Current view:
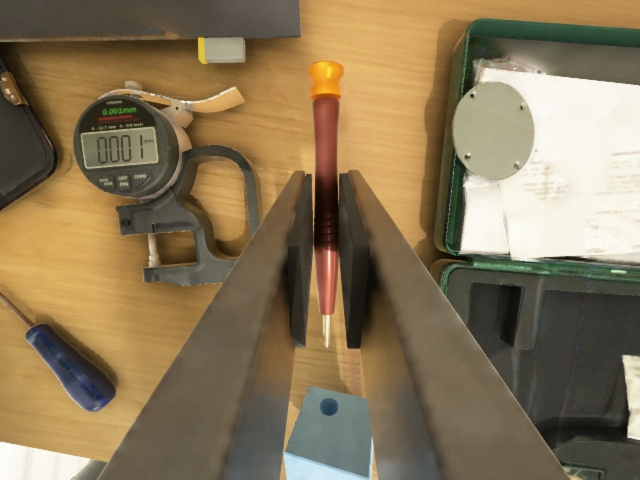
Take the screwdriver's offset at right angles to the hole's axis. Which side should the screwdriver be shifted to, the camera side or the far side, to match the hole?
The camera side, 3 mm.

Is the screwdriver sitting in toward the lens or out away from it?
out
